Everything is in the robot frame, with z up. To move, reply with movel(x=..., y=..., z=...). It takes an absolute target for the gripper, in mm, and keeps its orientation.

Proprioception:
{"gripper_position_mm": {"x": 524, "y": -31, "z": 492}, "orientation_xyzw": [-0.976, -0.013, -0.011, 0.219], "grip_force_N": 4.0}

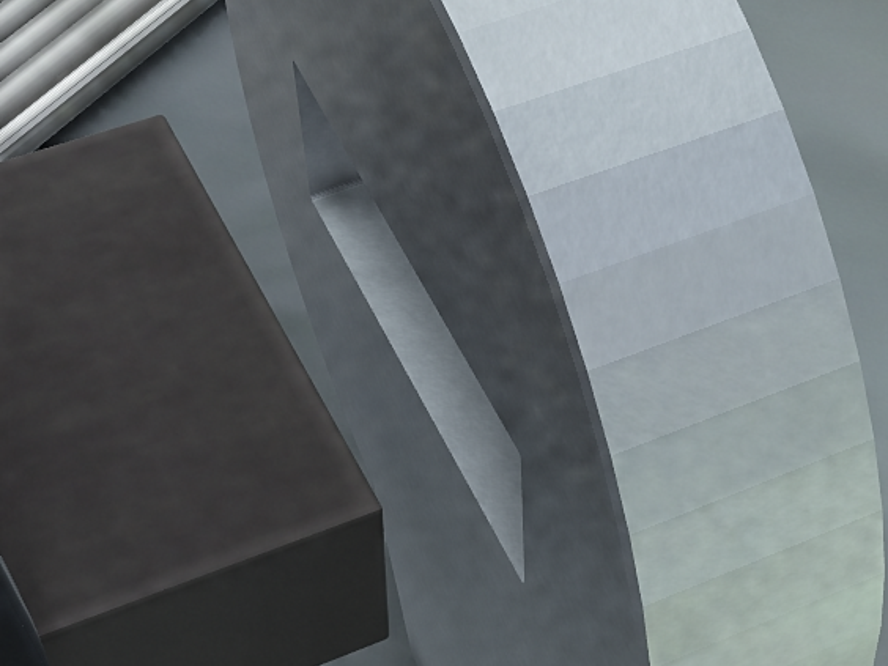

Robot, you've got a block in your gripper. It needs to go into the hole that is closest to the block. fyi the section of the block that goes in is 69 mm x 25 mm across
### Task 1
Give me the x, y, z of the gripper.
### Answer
{"x": 524, "y": -31, "z": 492}

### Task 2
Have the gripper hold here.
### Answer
movel(x=524, y=-31, z=492)
